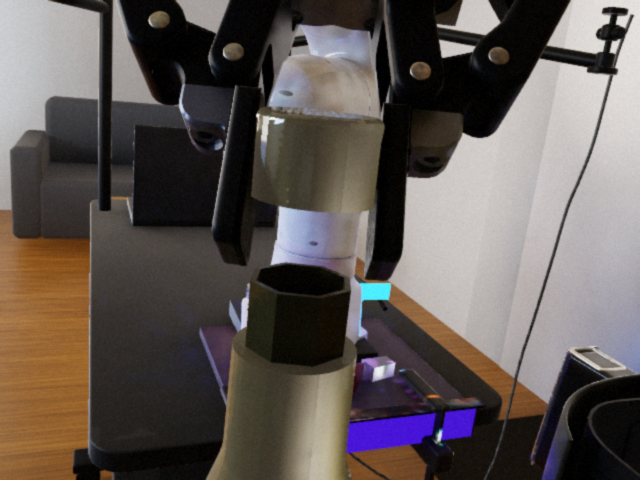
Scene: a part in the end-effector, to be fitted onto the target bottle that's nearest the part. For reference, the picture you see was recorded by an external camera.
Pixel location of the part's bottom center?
(313,197)
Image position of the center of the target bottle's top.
(301,278)
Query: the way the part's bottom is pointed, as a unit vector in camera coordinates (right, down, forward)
[-0.10, 0.96, 0.26]
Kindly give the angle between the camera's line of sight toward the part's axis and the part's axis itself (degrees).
78.8
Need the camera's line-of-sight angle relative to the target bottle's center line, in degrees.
70.9
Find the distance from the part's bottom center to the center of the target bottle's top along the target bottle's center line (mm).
19.0
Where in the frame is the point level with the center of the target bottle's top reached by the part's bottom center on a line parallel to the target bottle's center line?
(305,272)
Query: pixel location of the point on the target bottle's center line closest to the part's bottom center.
(309,201)
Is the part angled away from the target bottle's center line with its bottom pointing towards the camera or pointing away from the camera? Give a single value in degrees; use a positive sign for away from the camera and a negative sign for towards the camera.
0.0
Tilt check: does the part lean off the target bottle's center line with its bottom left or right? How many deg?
0.1° right
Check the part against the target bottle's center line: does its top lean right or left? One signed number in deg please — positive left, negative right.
0.1
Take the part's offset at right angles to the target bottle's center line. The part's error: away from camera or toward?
Away from the camera.
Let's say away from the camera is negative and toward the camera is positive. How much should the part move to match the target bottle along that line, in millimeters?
+5.0 mm
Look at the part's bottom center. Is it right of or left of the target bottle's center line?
right
